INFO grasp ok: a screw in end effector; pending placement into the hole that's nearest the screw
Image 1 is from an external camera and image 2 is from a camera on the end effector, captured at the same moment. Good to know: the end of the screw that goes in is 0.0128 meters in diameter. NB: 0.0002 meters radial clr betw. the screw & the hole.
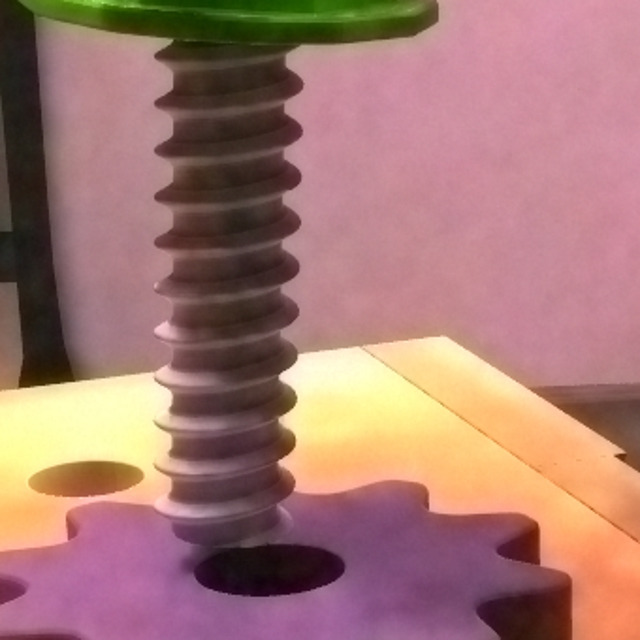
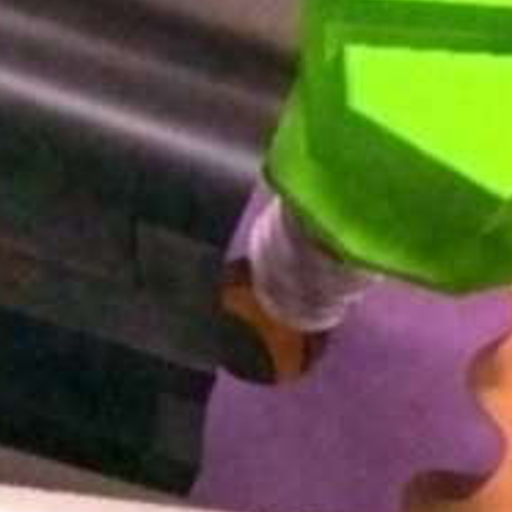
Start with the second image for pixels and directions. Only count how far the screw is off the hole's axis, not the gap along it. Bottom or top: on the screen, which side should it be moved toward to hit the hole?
bottom

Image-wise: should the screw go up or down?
Down

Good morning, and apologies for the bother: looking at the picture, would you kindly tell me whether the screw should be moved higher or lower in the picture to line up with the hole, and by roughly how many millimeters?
Lower, by 3.6 mm

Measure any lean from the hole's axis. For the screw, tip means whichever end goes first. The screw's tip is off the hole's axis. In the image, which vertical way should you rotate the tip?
Down

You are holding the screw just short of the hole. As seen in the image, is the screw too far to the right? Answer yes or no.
Yes

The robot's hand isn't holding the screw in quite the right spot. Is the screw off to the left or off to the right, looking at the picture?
It's off to the right.

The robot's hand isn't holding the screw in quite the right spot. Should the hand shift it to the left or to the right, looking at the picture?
It should shift it to the left.
